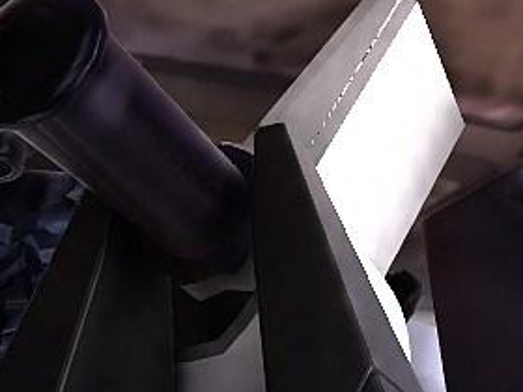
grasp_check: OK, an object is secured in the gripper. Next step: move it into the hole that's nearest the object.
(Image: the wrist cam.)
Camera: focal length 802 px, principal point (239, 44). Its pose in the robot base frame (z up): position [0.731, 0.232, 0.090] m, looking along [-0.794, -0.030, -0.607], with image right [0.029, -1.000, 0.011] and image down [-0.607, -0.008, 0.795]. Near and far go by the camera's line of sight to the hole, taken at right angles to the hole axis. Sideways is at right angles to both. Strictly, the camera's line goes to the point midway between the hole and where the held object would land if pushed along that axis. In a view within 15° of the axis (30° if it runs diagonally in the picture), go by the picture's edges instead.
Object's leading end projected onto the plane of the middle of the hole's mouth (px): (252, 254)
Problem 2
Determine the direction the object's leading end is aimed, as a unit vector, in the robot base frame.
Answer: [-0.90, -0.43, 0.00]
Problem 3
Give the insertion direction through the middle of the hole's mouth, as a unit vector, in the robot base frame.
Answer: [-0.91, -0.42, 0.00]
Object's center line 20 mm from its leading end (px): (157, 166)
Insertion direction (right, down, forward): [0.39, 0.56, 0.73]
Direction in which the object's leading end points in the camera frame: [0.40, 0.55, 0.73]
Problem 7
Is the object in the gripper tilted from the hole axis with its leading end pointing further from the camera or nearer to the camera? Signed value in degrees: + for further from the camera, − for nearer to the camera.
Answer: 0
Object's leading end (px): (227, 231)
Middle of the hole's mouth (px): (191, 275)
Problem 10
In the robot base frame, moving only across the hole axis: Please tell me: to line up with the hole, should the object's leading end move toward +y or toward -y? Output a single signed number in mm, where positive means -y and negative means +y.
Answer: -9
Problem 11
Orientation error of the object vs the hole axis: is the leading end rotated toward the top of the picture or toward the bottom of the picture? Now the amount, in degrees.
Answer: 1° up
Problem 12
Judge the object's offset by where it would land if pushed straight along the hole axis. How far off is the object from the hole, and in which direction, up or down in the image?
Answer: 8 mm up
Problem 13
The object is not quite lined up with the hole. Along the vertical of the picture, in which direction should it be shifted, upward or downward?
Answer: Downward
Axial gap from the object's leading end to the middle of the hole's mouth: 9 mm
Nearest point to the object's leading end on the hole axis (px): (163, 253)
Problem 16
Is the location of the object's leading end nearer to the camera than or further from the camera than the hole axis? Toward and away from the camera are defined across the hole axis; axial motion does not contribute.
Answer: Nearer
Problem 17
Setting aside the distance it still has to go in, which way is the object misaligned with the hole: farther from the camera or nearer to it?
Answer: Nearer
